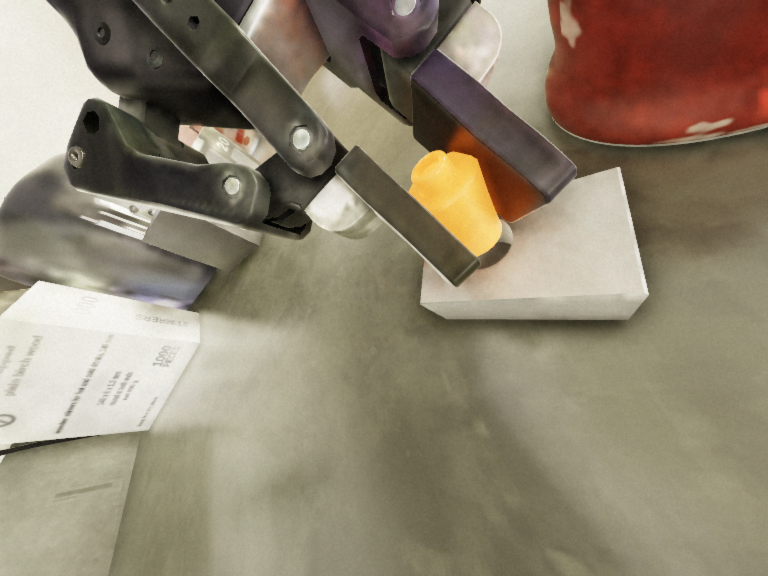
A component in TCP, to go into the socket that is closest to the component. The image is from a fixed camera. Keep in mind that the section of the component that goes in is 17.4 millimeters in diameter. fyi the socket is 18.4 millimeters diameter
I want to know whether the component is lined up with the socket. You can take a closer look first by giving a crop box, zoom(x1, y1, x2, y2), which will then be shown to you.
zoom(400, 130, 560, 290)
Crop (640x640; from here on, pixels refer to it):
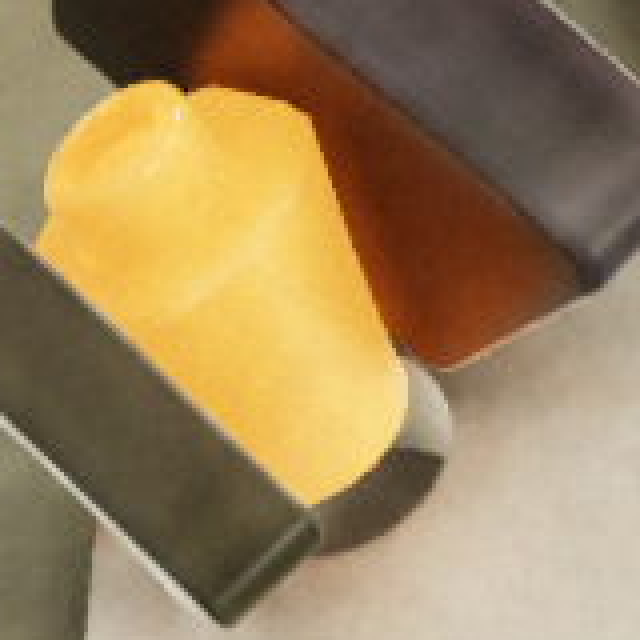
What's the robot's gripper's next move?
Swing the component's rear end 5.7 degrees nearer to the camera, pivoting on its leading end. Then slide it straight in.
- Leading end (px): [296, 422]
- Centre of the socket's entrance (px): [319, 451]
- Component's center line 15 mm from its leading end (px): [210, 296]
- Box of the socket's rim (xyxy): [207, 349, 450, 558]
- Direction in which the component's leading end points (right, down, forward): [0.64, 0.39, 0.66]
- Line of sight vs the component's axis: 41.5 degrees
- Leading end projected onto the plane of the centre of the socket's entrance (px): [315, 451]
